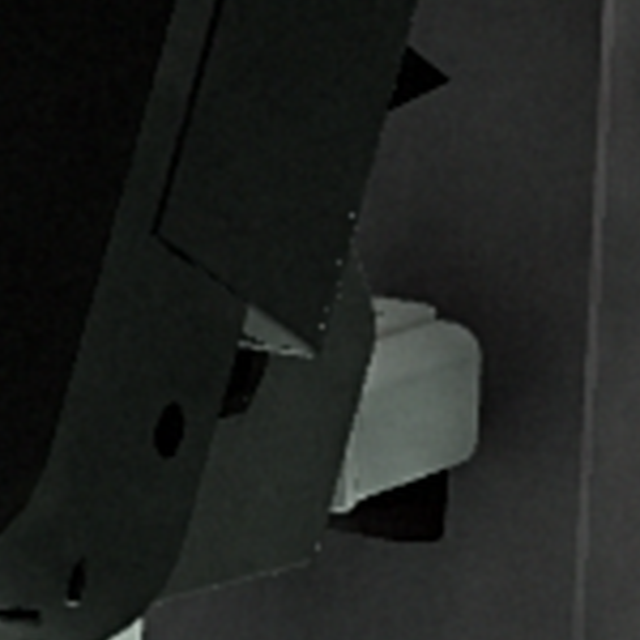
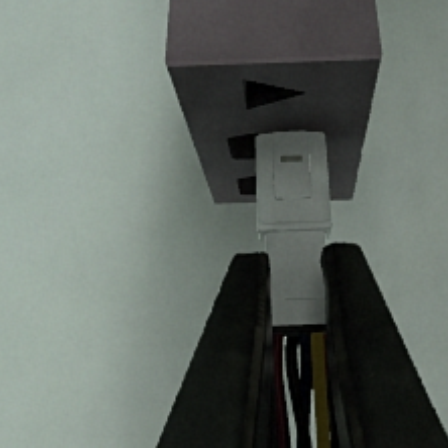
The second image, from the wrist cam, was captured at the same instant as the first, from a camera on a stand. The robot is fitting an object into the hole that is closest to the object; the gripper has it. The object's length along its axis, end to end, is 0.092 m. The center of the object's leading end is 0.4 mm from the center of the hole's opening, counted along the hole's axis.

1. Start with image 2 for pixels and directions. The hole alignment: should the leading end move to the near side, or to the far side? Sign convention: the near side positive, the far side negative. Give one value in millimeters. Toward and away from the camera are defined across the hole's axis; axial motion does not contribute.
-3
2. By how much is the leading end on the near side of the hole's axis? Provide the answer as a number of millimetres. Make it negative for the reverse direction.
3
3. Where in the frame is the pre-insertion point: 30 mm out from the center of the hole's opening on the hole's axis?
(275, 360)
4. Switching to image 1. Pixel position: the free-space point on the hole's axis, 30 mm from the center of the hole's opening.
(52, 515)
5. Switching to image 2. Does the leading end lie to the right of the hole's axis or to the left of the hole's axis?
right
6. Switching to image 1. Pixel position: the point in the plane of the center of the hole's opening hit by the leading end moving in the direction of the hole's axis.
(395, 375)
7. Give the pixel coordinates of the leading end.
(392, 376)
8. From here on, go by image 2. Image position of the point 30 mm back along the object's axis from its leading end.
(300, 361)
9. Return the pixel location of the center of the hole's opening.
(270, 146)
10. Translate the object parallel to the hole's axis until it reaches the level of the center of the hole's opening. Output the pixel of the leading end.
(290, 138)
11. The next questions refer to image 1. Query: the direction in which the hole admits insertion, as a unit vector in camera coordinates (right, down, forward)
[0.49, -0.14, 0.86]
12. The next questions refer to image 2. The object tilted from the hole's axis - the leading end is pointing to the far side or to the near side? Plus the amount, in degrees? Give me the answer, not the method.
near side, 1 degree
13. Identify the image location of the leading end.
(290, 140)
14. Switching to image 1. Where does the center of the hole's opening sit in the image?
(341, 428)
